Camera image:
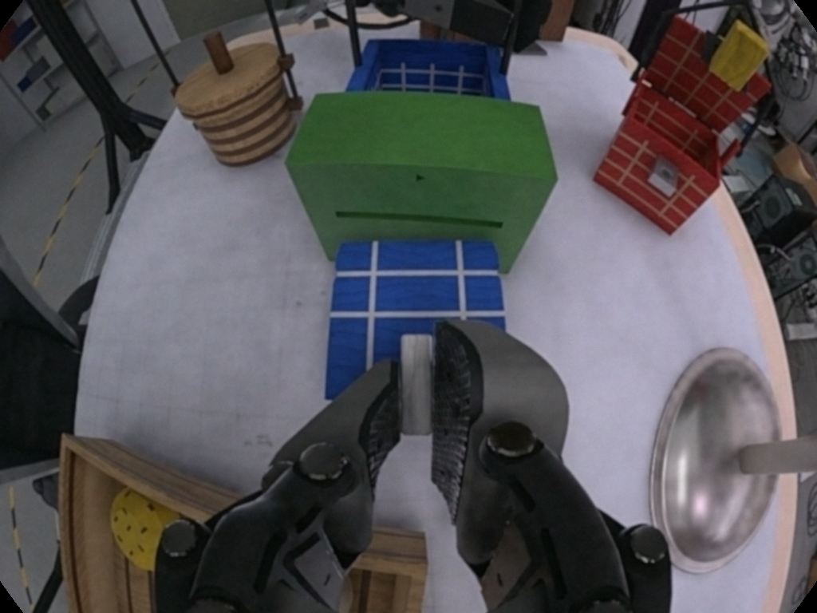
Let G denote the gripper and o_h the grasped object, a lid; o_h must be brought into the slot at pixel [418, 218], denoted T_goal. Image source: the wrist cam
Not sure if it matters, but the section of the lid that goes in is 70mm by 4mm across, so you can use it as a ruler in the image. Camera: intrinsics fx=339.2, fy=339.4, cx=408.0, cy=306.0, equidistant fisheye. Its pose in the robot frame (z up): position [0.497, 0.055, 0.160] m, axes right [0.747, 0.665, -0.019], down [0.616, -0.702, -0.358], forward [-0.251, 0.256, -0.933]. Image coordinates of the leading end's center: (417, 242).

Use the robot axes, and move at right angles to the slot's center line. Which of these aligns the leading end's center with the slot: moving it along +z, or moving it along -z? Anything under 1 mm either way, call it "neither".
+z

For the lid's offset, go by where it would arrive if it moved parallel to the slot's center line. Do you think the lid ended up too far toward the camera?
No

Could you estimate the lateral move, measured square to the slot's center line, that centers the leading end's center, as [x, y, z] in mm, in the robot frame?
[0.2, 0.2, 11.5]

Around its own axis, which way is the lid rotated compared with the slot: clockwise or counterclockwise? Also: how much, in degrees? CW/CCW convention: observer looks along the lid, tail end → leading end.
1° counterclockwise

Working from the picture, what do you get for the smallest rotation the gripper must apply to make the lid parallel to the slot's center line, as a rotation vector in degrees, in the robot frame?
[0, 0, -5]

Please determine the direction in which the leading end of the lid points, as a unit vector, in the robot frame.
[-0.66, 0.75, 0.00]

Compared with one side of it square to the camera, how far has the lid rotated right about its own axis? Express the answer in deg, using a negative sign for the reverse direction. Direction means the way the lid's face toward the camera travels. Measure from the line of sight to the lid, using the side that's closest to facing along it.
0

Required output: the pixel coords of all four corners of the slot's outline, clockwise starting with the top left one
(334, 211), (503, 222), (501, 228), (336, 217)

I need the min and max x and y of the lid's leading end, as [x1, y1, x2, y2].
[340, 240, 493, 246]

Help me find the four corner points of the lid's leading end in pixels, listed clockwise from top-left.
(340, 242), (493, 240), (492, 245), (342, 246)

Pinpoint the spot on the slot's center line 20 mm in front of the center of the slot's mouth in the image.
(414, 259)

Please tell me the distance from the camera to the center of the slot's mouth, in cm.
14.2 cm

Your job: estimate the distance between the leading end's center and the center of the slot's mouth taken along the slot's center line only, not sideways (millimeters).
5.0

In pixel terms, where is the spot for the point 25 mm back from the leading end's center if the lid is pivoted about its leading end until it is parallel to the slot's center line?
(412, 295)

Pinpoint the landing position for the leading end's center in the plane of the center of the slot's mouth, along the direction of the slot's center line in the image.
(417, 233)

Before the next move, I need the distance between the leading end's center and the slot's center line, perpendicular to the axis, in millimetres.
11.5
